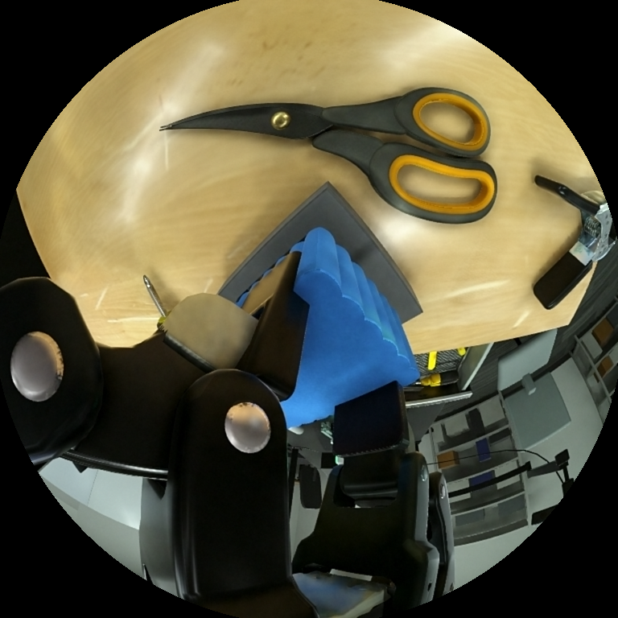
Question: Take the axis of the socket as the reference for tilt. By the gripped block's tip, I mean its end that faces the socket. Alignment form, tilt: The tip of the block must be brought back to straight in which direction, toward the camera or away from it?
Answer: The tip must be brought back 2° toward the camera.

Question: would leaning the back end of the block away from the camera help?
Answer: yes

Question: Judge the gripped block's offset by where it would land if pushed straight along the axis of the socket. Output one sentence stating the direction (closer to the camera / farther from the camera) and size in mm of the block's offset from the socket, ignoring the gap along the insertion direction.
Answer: The block is 13.7 mm closer to the camera.
